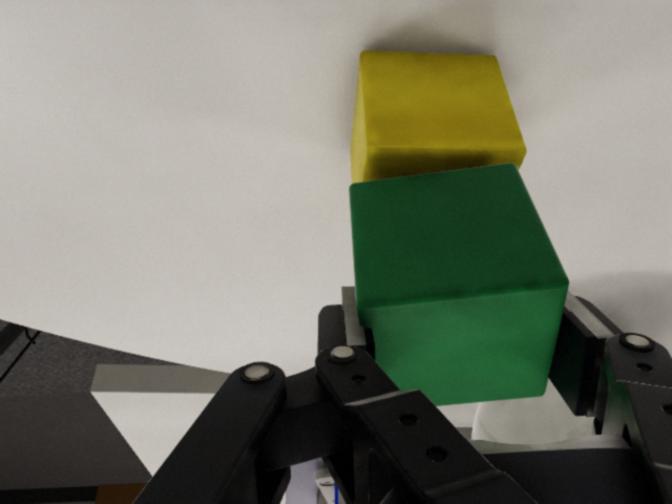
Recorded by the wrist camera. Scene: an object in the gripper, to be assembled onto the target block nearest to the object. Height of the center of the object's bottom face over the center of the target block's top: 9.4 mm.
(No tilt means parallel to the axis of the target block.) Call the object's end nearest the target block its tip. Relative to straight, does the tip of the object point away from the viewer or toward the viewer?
away
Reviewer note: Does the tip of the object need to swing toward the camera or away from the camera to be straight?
The tip needs to swing 10° toward the camera.
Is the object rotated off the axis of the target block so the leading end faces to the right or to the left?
Left
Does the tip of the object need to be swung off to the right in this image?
Yes.
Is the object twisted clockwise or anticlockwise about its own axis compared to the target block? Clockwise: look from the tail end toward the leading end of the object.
Anticlockwise
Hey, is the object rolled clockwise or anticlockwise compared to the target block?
Anticlockwise
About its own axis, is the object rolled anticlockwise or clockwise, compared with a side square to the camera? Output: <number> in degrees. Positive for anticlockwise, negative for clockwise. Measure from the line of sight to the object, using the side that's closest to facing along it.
-8
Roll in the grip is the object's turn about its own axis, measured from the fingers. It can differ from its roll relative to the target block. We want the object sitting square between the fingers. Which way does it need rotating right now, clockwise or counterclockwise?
It needs rotating clockwise, by 7°.
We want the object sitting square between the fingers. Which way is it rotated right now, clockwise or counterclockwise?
Right now it's rotated counterclockwise, by 7°.
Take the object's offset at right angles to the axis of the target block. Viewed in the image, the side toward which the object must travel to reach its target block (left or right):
Right
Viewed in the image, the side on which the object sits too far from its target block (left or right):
Left
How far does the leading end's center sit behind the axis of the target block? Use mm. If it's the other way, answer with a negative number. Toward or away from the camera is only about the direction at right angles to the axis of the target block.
3
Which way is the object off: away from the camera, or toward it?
away
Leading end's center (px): (432, 232)
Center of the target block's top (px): (433, 204)
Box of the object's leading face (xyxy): [347, 159, 515, 291]
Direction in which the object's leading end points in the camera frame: [-0.02, -0.68, 0.73]
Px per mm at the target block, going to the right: 3.0
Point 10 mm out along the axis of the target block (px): (436, 227)
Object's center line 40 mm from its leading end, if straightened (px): (449, 342)
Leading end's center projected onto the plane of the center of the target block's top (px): (429, 210)
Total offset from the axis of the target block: 3 mm
